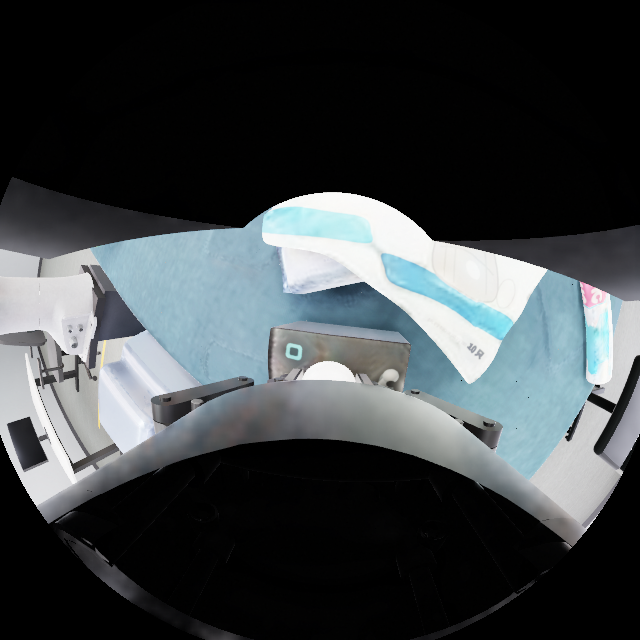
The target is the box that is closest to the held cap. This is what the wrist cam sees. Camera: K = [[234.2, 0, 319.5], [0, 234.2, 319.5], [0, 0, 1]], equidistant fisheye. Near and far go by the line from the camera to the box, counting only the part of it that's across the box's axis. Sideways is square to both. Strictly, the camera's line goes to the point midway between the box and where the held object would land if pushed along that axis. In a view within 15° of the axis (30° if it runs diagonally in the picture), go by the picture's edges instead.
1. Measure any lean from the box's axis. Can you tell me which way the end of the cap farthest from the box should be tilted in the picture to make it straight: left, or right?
Left
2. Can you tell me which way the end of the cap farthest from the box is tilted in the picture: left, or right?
Right
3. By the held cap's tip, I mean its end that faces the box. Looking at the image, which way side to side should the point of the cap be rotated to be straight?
Right
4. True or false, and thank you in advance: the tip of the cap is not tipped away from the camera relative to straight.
True
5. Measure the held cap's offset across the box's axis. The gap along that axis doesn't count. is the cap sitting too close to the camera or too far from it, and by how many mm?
too close to the camera, 13.2 mm
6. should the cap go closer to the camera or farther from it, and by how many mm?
farther from the camera, 13.2 mm
